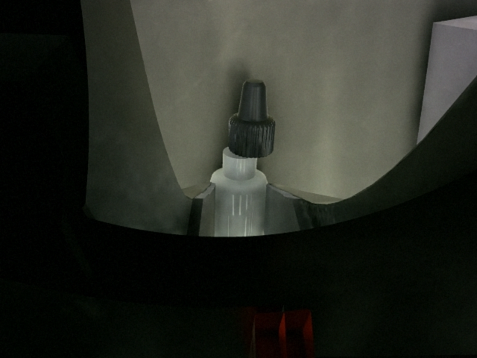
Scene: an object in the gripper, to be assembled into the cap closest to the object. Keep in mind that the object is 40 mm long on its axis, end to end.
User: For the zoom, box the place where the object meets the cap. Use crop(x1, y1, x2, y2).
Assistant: crop(160, 120, 330, 290)
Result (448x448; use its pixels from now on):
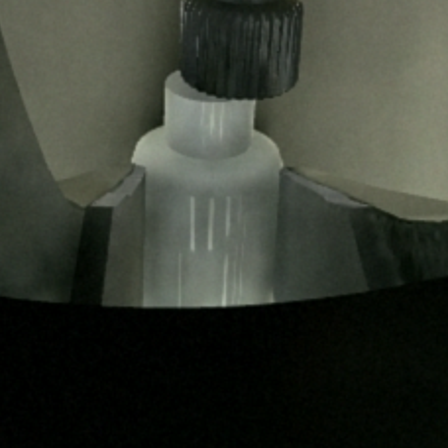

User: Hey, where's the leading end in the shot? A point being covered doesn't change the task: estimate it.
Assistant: [210, 83]

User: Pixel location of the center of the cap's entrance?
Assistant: [238, 77]

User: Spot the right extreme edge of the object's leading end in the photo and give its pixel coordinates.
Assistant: [256, 85]

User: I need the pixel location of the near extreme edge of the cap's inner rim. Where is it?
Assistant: [238, 98]

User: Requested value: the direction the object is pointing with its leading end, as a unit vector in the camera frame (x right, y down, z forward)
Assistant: [0.04, -0.88, -0.47]

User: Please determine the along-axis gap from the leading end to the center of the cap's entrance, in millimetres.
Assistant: 0.3

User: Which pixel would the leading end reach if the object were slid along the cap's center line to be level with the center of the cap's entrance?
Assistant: [210, 81]

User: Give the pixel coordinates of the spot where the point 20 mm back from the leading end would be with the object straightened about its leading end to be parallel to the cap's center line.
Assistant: [204, 210]

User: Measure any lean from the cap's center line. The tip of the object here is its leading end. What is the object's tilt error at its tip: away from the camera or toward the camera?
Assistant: The tip is off by 2° away from the camera.

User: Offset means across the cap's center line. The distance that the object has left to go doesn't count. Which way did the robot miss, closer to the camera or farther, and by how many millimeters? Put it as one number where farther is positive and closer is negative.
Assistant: -1.9 mm

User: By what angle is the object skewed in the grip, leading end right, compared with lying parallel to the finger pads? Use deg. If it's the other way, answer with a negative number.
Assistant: 1
